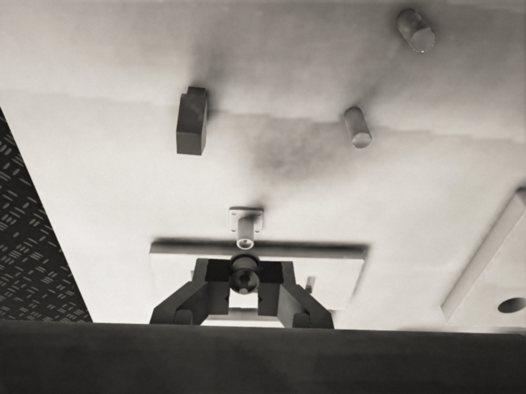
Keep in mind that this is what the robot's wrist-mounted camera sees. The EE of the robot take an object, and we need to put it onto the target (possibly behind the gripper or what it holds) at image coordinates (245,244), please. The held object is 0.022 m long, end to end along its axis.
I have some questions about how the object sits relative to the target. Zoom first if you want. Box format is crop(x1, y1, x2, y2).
crop(190, 220, 330, 360)
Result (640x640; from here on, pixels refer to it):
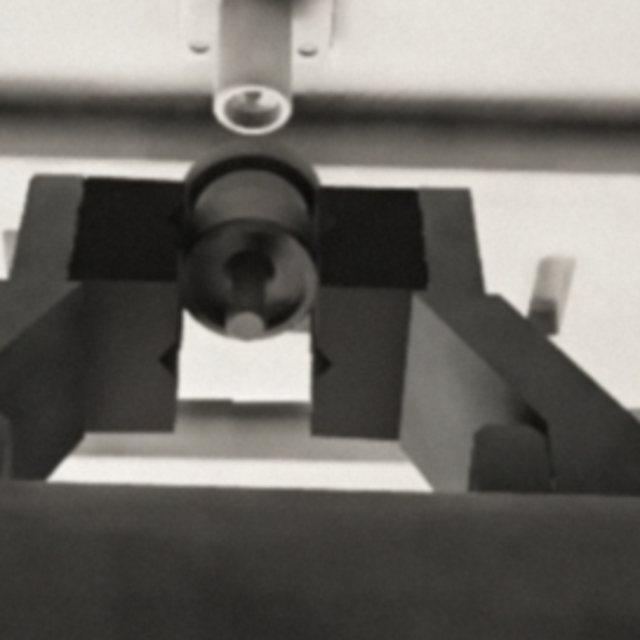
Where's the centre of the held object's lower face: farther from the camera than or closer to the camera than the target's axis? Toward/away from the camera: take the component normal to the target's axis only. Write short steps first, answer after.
Leading end at (251, 200), target at (252, 110)
Gap along the axis ≈ 13.2 mm
Pushed straight on, it lands at (254, 100)
Its miss has a component of 9.4 px closer to the camera
Scale that way ≈ 6.21 px/mm
Offset = 9.4 / 6.21 = 1.5 mm
=> Closer
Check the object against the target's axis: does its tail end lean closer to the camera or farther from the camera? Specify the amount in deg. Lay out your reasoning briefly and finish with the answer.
If it were straight, the object would be seen about 52° from end-on
It's seen about 30° from end-on
Its tail end leans 52 - 30 = 22° closer to the camera, so its leading end points farther from the camera
=> Closer, 22°
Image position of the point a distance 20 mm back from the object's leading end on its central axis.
(247, 313)
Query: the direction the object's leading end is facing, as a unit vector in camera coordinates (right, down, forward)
[-0.02, -0.35, 0.94]
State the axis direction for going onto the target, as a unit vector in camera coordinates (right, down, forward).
[-0.01, -0.67, 0.74]
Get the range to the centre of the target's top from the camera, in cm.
19.6 cm
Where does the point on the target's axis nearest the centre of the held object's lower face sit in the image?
(249, 209)
